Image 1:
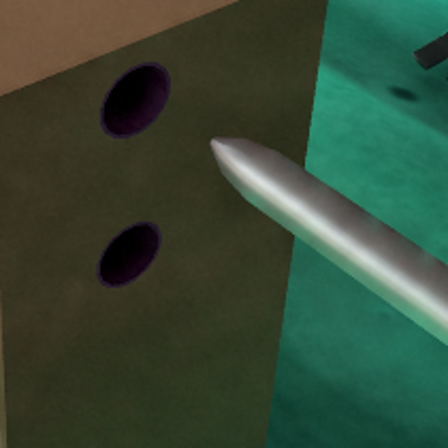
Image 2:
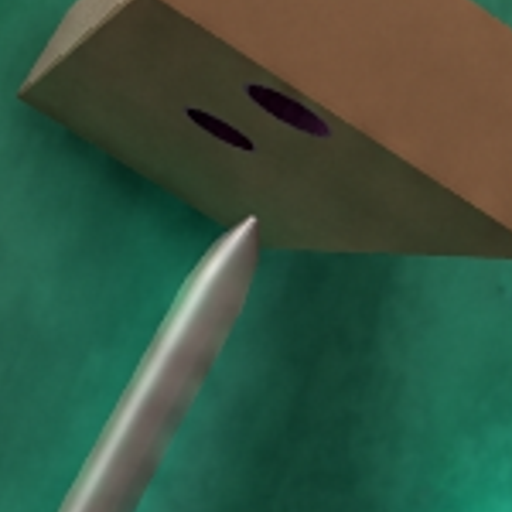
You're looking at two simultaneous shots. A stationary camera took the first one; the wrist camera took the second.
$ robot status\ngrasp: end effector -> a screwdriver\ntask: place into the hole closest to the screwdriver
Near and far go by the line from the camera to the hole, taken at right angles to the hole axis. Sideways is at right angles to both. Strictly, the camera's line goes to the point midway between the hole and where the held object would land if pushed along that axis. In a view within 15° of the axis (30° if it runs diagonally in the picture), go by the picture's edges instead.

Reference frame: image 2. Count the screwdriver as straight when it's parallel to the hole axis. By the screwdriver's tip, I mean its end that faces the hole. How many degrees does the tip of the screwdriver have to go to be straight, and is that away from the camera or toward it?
5.4°, toward the camera
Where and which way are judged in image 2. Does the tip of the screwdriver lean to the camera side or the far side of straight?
It leans to the far side, by 5.4°.
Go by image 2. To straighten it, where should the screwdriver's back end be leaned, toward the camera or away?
It should be leaned away from the camera.
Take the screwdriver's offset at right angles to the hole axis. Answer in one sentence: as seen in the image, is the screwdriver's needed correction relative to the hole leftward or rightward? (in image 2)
Its needed correction is leftward.
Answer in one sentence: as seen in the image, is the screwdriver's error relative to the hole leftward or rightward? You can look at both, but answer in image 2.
Its error is rightward.
